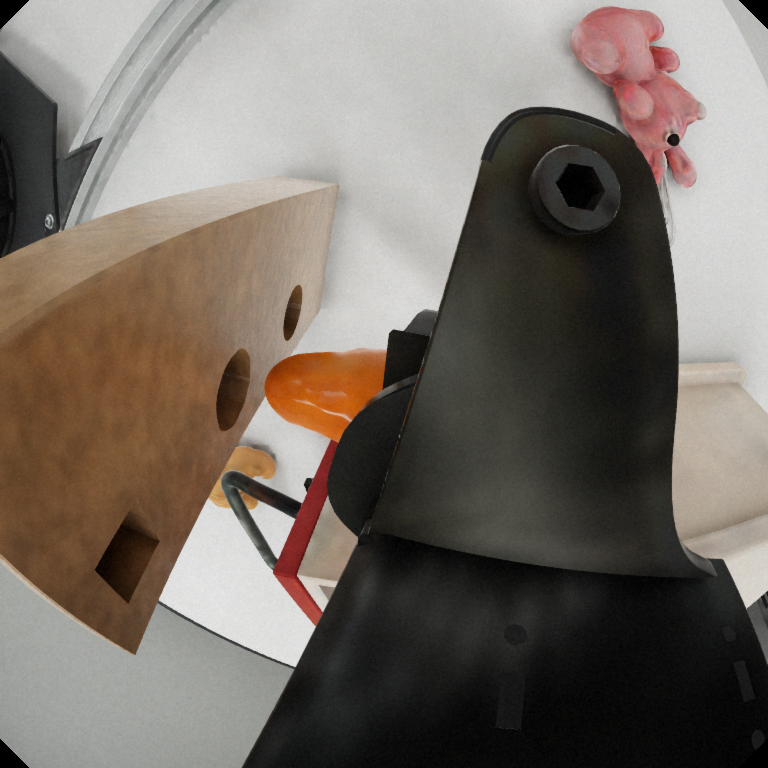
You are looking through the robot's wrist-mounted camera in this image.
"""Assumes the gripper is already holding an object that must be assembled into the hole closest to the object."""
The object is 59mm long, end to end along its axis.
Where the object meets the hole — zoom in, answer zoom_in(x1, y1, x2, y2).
zoom_in(180, 280, 420, 520)
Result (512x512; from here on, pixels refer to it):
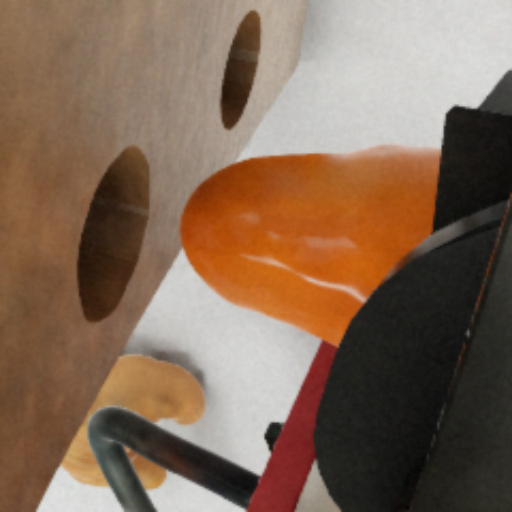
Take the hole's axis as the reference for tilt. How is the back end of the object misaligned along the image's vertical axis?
Tilted up
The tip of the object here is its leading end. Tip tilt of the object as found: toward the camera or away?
As found, the tip is tilted 9° toward the camera.
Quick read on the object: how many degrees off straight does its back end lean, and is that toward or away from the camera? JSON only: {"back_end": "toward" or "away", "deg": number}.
{"back_end": "away", "deg": 9}
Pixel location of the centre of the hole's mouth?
(115, 235)
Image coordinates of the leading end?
(181, 219)
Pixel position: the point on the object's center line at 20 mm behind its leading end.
(364, 251)
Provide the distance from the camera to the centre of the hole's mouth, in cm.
8.4 cm
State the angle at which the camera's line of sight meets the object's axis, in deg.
82°
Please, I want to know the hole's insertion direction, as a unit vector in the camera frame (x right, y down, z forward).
[-0.97, -0.23, -0.03]
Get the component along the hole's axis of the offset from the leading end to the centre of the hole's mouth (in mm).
6.4 mm
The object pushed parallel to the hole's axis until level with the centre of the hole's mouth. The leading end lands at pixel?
(127, 206)
